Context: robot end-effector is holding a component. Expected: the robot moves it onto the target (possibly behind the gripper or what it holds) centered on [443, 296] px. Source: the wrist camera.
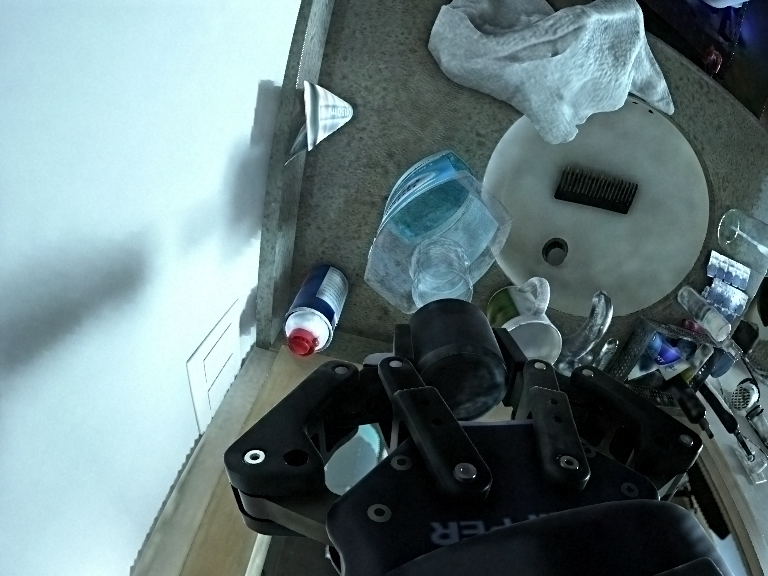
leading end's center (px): (447, 336)
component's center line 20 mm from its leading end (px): (453, 358)
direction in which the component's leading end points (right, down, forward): [0.03, -0.38, 0.92]
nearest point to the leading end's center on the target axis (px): (447, 335)
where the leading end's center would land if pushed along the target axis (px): (443, 296)

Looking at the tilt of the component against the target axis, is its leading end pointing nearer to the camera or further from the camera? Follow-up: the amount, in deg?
further, 5.4 degrees

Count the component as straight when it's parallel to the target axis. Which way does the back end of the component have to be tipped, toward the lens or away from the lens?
Away from the lens

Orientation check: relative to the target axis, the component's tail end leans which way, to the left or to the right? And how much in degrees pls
right, 3.9 degrees

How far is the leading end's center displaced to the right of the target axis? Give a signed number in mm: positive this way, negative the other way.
0.1
